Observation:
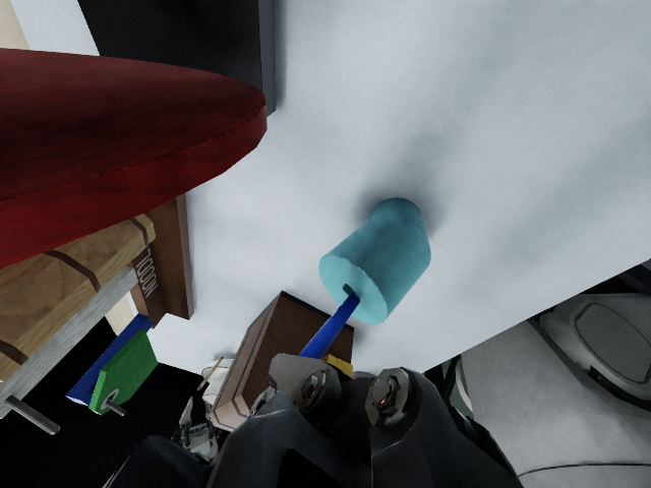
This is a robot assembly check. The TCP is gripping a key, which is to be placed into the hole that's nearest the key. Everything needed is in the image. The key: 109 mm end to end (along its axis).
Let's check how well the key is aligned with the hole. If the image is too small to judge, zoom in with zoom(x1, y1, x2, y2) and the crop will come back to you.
zoom(310, 250, 420, 360)
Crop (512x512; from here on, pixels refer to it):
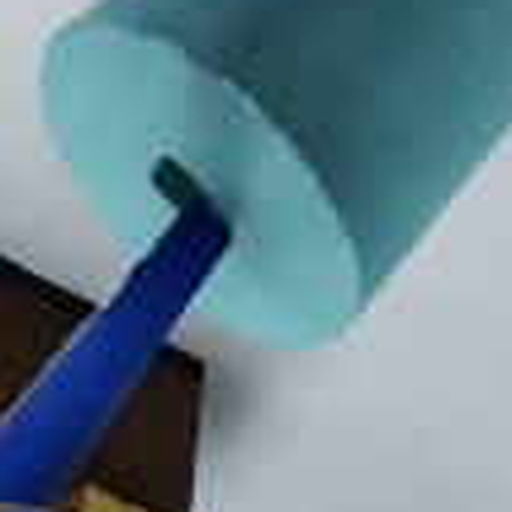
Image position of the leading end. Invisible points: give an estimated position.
(206, 223)
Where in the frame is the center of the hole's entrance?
(181, 191)
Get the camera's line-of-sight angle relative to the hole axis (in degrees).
63
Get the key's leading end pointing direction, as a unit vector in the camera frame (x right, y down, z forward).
[0.49, -0.33, 0.81]
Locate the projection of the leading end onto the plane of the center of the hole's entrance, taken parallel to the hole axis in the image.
(216, 213)
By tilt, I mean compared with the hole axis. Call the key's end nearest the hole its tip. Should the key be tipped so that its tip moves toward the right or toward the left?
Its tip should move toward the right.
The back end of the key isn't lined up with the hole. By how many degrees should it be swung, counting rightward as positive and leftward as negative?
-4°
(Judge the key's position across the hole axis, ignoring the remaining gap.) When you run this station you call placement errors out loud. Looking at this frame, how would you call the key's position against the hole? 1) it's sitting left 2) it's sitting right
2
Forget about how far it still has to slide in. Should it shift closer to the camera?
No
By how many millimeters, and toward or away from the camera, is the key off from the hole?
3.1 mm toward the camera.
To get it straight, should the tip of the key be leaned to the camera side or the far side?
Lean it 23° to the camera side.
